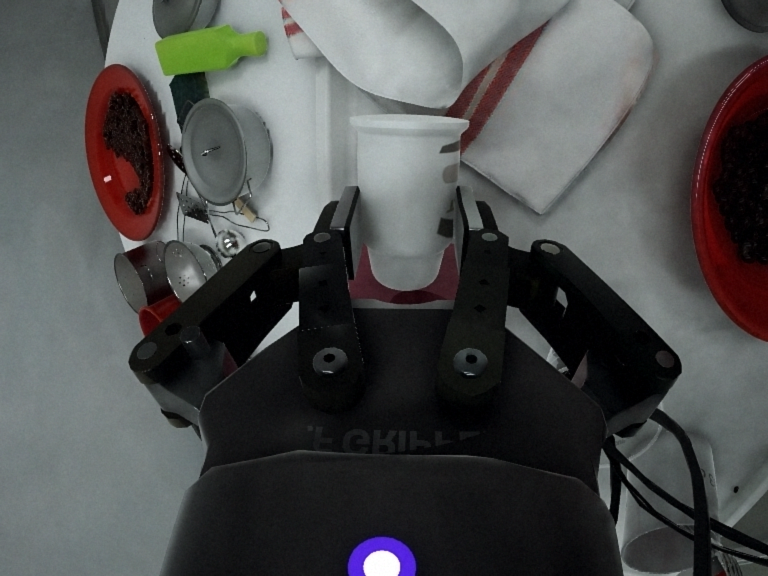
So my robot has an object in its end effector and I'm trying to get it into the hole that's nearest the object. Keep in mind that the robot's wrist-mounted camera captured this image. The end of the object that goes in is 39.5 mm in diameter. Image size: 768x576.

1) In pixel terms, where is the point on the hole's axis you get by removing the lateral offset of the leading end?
(444,274)

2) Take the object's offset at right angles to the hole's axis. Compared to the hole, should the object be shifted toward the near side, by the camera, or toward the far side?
Toward the far side, 17 mm.

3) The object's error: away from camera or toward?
Toward the camera.

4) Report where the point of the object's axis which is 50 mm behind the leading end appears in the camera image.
(408,169)

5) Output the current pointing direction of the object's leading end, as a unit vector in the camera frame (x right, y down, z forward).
[-0.01, 0.88, 0.48]

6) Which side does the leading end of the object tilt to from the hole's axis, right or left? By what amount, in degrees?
right, 14.3°

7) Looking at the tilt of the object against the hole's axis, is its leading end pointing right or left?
right

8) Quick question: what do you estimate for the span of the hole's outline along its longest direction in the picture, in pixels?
81 px

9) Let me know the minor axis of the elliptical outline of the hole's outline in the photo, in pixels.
48 px

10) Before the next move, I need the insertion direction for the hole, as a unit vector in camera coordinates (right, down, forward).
[-0.23, 0.80, 0.56]

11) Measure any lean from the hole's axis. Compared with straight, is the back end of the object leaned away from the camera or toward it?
Away from the camera

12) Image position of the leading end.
(404,280)

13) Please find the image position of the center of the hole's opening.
(428,314)

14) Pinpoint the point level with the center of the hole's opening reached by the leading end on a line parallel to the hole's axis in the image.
(390,323)

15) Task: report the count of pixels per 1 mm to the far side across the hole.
1.1

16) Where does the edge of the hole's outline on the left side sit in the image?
(390,300)

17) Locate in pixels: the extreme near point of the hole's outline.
(421,339)
